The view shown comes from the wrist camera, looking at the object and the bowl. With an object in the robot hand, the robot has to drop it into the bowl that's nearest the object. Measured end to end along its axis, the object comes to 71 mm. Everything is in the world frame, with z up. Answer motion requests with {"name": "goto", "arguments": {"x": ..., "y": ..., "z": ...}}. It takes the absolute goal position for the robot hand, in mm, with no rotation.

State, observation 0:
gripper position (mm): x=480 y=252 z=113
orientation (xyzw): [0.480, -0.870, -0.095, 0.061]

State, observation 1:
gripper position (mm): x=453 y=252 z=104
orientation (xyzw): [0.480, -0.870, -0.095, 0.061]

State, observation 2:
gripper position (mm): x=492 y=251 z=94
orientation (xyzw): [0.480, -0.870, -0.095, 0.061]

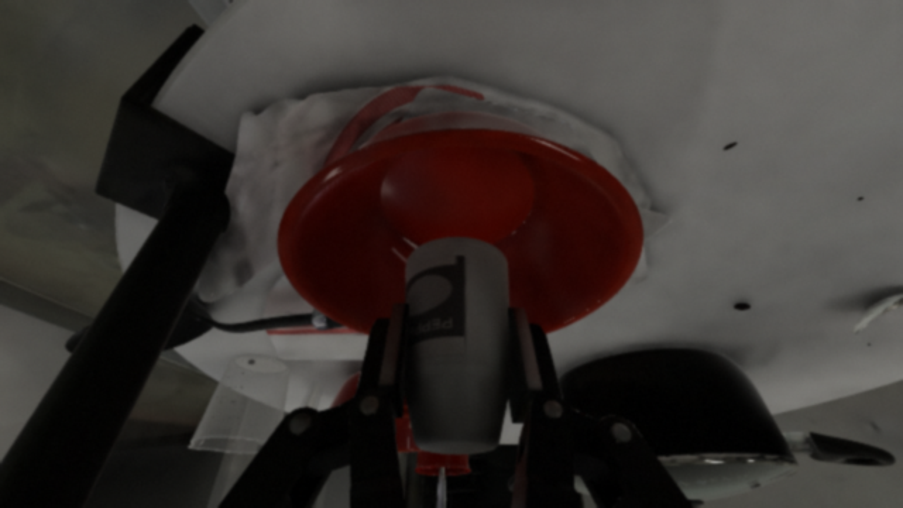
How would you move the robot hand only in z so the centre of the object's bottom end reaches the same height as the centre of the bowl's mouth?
{"name": "goto", "arguments": {"x": 492, "y": 251, "z": 90}}
